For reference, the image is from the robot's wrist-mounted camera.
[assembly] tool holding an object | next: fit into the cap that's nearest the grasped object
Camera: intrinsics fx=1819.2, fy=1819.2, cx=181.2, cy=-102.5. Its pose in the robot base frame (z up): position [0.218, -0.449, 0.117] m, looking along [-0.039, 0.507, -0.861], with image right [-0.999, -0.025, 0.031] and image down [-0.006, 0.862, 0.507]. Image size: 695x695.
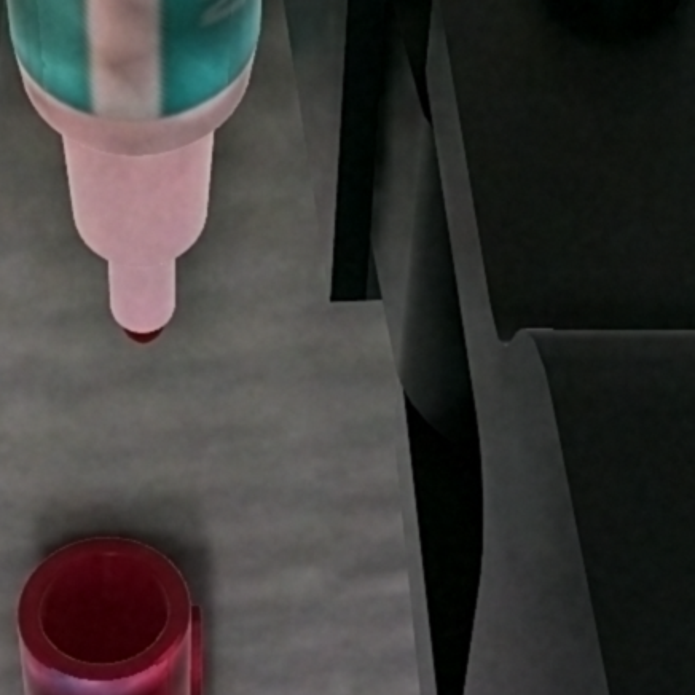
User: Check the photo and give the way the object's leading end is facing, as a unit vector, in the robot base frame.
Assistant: [-0.03, 0.95, -0.30]
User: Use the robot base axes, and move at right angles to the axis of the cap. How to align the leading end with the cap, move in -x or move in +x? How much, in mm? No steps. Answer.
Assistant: +x, 4 mm
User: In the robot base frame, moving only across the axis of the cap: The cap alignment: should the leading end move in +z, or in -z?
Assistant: +z
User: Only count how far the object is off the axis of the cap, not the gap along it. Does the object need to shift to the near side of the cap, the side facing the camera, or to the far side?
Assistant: near
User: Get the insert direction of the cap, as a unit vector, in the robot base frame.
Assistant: [-0.03, 1.00, 0.00]
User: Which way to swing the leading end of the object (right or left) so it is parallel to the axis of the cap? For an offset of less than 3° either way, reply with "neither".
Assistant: neither
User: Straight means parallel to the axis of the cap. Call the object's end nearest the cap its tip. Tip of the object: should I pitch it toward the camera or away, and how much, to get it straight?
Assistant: Toward, 17°
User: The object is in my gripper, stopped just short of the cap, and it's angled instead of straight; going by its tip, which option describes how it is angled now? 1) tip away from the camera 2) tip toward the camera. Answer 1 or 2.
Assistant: 1
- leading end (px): (143, 333)
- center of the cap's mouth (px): (103, 604)
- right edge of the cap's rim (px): (168, 601)
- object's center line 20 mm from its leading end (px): (139, 200)
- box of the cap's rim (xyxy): [39, 552, 167, 660]
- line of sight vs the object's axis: 29°
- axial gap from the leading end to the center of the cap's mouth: 30 mm
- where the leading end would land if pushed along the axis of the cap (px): (150, 579)
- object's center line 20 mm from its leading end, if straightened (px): (138, 141)
